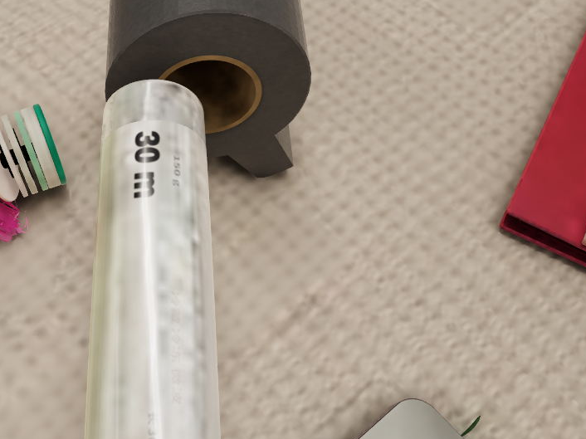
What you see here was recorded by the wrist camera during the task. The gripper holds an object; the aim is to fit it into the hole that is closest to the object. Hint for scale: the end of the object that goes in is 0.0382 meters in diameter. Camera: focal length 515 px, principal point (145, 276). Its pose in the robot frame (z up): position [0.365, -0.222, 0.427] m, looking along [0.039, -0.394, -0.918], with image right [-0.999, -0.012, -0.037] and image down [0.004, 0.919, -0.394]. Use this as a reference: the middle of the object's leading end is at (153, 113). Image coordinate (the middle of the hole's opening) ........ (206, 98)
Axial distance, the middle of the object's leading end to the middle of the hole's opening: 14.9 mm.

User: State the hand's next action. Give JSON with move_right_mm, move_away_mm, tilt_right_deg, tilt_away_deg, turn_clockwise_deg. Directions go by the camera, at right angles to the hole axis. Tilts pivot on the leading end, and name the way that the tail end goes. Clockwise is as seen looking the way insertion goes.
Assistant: {"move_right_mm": 20.2, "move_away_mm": 9.8, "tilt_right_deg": 0, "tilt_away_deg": -1, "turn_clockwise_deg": 0}
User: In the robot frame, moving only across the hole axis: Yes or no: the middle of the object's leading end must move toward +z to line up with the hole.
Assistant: no
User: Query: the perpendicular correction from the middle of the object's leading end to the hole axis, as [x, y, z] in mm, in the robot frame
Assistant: [-20.6, 0.0, -9.0]
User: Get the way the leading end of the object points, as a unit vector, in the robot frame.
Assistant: [0.00, -1.00, 0.01]
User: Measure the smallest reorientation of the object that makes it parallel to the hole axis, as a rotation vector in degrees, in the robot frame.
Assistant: [1, 0, 0]
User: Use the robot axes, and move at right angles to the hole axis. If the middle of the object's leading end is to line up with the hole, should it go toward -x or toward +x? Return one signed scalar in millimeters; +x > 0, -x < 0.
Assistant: -20.6
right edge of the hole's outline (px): (255, 96)
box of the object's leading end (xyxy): [103, 76, 203, 144]
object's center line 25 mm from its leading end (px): (153, 170)
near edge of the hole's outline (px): (207, 60)
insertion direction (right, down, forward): [0.01, -0.92, 0.39]
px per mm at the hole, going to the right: 2.5
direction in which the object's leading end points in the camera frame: [0.01, -0.92, 0.38]
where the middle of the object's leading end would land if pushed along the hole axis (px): (153, 82)
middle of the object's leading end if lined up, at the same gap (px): (207, 128)
